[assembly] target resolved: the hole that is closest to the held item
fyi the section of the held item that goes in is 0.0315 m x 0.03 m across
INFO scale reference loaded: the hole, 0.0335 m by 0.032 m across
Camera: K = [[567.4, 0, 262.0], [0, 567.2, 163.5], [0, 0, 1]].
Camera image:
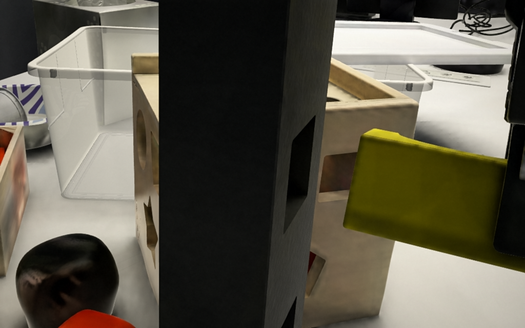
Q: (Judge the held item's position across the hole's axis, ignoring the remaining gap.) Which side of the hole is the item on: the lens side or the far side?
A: the far side
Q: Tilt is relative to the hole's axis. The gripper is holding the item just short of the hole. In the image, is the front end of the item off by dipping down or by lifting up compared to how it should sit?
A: up
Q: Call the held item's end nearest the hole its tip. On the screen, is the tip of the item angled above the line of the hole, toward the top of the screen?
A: Yes
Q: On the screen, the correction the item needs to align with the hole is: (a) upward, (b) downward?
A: (b) downward
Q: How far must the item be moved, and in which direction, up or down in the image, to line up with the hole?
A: 2.7 mm down
